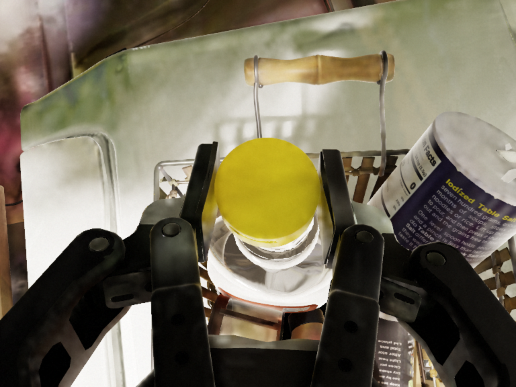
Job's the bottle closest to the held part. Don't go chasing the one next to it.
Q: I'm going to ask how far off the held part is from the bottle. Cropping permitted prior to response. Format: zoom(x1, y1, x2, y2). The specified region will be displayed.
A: zoom(180, 140, 350, 310)
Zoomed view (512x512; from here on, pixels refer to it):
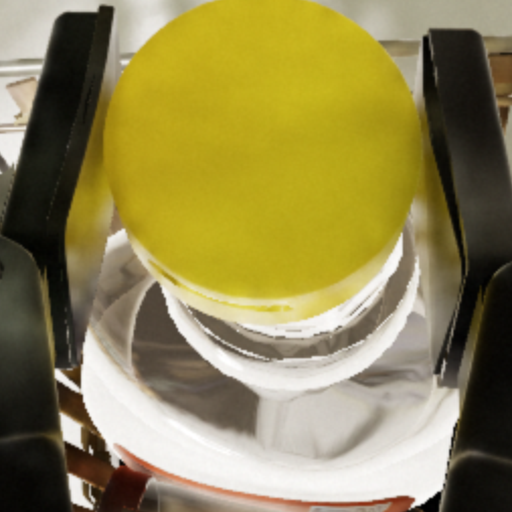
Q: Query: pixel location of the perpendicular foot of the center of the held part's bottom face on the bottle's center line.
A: [296, 180]
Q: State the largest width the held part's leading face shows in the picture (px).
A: 294
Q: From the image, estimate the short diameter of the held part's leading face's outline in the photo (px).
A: 282
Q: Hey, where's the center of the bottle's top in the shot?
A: [293, 205]
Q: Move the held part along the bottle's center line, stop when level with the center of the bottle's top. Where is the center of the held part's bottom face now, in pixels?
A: [261, 204]
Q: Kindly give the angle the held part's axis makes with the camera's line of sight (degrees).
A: 15
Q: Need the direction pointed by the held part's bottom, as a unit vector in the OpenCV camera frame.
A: [0.02, 0.28, 0.96]
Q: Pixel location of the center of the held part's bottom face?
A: [262, 179]
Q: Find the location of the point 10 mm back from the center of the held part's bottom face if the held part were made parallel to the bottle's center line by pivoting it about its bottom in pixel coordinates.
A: [263, 155]
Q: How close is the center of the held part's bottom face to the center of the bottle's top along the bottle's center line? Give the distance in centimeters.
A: Unclear when looking along the axis: about 0.40 to 2.30 cm. A look from the side would settle it.
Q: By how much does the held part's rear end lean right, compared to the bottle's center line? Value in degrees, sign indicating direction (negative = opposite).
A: -1
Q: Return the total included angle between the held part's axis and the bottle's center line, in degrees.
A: 1
